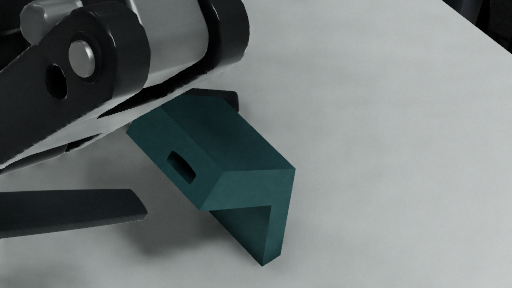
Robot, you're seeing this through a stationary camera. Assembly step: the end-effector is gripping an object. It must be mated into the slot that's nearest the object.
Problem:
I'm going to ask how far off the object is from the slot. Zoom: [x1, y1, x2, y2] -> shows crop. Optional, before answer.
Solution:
[30, 78, 240, 288]
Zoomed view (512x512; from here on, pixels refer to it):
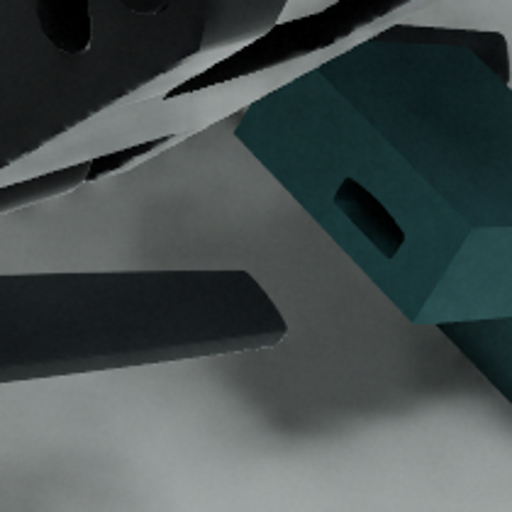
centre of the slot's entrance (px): [369, 216]
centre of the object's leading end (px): [266, 306]
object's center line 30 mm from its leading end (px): [69, 320]
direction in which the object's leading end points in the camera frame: [0.59, 0.00, 0.81]
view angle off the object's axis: 43 deg
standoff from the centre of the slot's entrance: 20.0 mm
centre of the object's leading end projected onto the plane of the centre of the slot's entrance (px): [380, 298]
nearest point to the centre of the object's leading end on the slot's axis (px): [255, 219]

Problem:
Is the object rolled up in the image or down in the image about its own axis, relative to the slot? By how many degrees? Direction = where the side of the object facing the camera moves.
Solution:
down, 6 deg

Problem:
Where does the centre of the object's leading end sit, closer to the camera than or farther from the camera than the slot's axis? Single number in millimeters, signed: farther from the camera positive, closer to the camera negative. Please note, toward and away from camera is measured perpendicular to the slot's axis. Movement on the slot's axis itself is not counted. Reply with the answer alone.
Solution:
-1.0

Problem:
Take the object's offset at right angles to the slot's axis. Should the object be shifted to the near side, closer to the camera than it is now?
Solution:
No

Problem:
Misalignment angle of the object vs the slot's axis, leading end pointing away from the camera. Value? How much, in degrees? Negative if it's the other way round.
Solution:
0
